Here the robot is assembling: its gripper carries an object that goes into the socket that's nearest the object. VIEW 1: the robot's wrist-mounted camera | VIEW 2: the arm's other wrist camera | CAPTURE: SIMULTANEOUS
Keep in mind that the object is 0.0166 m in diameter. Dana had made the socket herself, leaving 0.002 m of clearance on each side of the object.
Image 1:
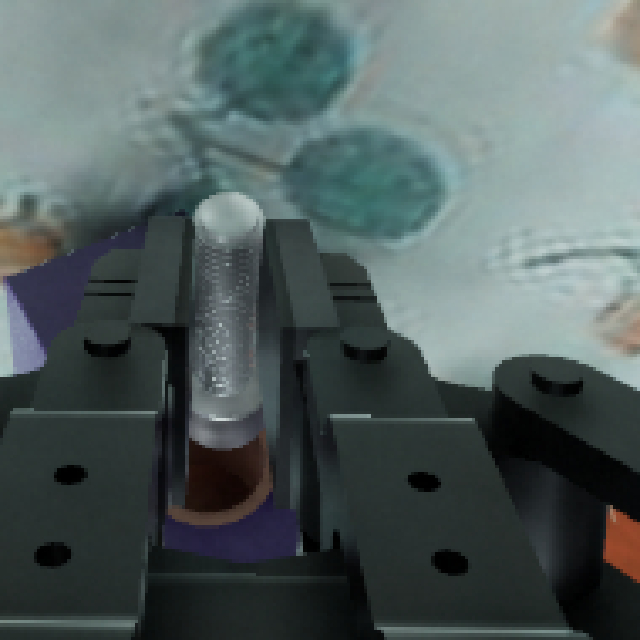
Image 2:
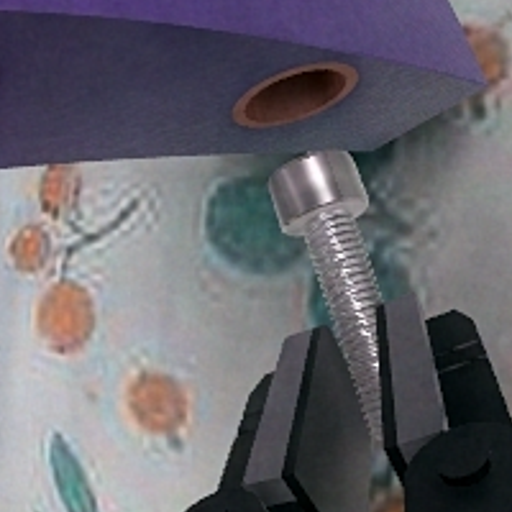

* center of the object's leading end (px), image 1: x=222, y=404
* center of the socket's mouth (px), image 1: x=206, y=457
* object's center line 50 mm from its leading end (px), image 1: x=229, y=216
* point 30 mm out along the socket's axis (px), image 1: x=211, y=346
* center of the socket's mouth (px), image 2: x=295, y=97
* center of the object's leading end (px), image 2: x=309, y=169
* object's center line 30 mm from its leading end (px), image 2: x=361, y=322
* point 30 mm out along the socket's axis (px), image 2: x=347, y=243
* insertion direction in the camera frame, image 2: [-0.32, -0.94, 0.09]
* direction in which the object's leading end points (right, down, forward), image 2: [-0.31, -0.93, 0.21]
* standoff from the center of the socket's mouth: 14.4 mm
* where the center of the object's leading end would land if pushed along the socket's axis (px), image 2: x=285, y=102
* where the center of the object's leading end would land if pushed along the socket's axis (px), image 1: x=219, y=455
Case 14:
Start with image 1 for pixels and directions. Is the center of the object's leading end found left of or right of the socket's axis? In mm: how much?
right, 2.3 mm
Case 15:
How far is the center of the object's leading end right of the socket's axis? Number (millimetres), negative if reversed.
2.3
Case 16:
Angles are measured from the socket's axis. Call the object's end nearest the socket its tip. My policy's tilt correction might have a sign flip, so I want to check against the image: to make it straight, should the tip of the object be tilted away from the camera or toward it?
The tip should be tilted toward the camera.
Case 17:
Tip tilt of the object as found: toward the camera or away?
As found, the tip is tilted 7° away from the camera.
